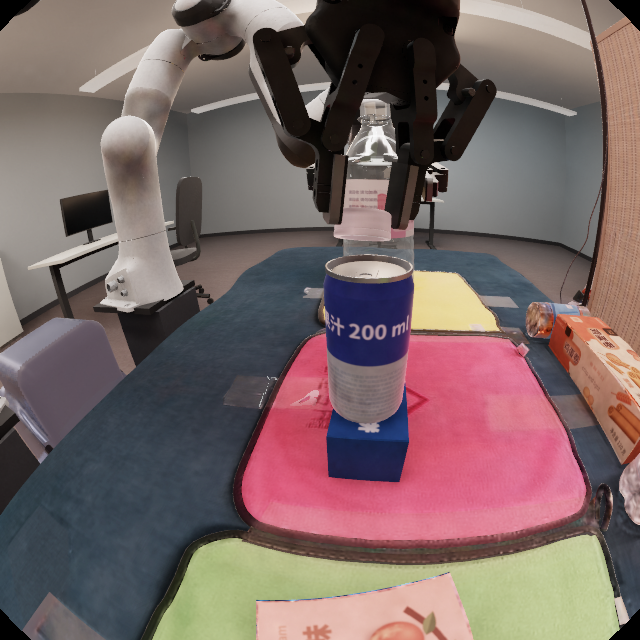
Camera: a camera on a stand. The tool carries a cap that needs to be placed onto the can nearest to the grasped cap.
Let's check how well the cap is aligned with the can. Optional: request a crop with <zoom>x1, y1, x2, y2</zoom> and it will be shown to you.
<zoom>290, 170, 450, 330</zoom>
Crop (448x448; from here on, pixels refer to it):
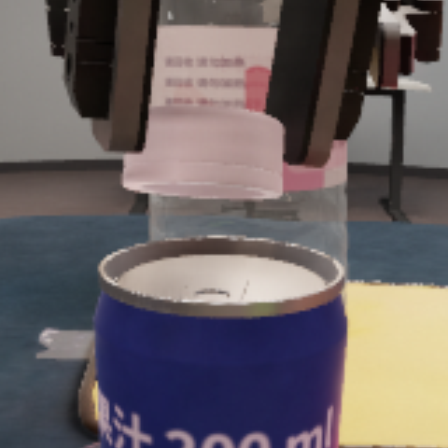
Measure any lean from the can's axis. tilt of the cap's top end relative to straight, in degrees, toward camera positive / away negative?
-16°
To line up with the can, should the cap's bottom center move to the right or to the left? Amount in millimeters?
Right, 3.9 mm
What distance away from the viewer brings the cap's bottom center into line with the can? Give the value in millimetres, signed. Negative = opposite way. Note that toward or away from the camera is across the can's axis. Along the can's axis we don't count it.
-1.0
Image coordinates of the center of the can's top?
(221, 276)
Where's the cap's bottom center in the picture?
(202, 190)
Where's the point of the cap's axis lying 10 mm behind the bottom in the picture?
(204, 142)
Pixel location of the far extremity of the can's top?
(220, 250)
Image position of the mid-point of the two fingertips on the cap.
(211, 117)
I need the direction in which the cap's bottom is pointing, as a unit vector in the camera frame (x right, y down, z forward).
[-0.05, 0.98, 0.18]
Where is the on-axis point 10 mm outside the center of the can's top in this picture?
(221, 229)
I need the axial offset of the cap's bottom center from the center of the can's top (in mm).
17.9 mm
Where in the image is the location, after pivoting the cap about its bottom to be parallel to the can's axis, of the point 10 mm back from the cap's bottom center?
(201, 142)
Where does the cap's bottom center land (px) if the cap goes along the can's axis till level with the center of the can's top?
(202, 275)
